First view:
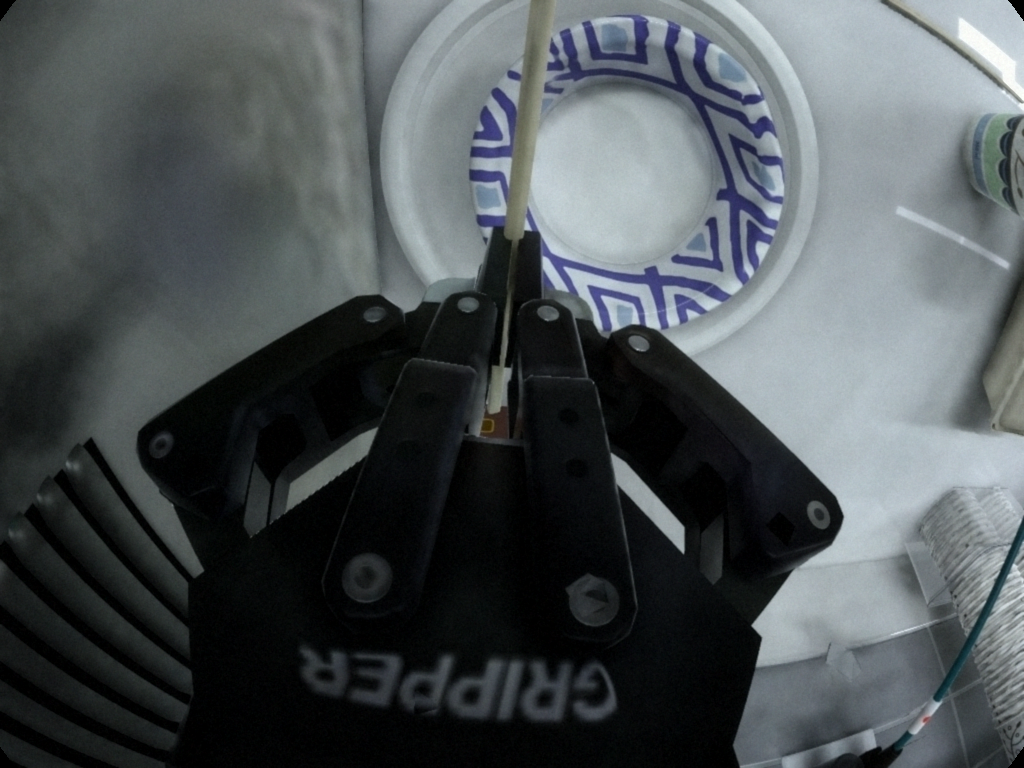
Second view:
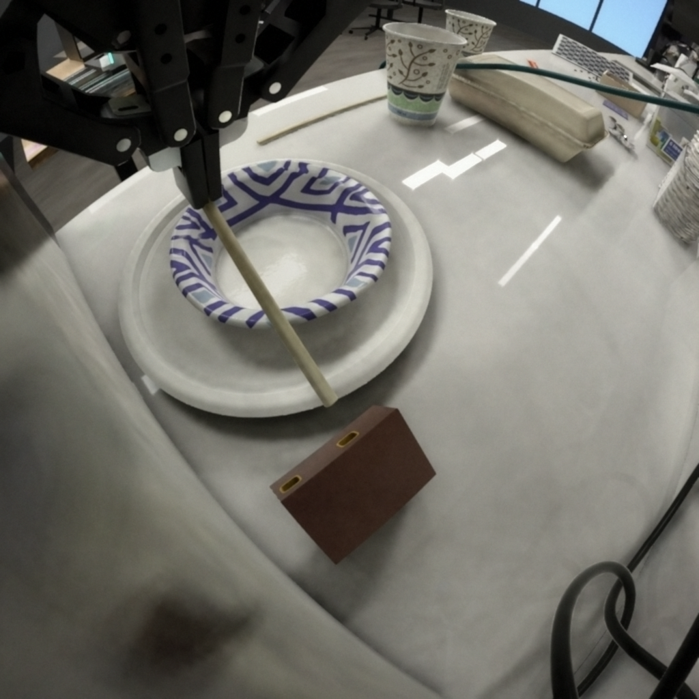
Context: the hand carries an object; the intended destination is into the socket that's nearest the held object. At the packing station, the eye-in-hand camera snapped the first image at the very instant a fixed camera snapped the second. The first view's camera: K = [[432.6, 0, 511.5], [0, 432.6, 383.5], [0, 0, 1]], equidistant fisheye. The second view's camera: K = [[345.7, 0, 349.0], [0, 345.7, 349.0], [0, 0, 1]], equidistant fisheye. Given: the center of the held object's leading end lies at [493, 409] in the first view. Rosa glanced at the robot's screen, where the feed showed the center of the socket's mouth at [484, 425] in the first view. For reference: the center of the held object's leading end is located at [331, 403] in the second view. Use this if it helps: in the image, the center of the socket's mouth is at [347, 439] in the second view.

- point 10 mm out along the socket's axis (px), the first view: [485, 418]
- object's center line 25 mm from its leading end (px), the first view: [495, 388]
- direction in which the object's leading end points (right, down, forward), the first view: [-0.08, 0.45, 0.89]
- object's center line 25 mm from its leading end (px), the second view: [299, 352]
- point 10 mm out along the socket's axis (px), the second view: [335, 420]
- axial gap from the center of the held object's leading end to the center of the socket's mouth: 16 mm
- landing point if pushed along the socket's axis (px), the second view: [351, 432]
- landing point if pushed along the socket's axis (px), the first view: [492, 420]
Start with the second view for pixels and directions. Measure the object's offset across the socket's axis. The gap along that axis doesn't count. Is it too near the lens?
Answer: No
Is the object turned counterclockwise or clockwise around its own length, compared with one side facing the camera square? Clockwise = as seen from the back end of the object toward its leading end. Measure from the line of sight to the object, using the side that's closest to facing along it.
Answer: counterclockwise
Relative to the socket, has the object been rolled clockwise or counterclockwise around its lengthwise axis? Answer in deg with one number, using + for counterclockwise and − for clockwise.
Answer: 20
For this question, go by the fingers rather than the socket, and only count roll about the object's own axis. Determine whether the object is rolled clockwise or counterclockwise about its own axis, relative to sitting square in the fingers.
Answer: counterclockwise
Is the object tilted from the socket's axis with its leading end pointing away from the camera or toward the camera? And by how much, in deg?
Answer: 0 deg
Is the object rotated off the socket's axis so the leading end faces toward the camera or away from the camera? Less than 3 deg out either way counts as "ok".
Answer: ok
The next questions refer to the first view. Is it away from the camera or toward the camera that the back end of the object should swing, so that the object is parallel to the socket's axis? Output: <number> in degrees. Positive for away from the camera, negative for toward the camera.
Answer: -1
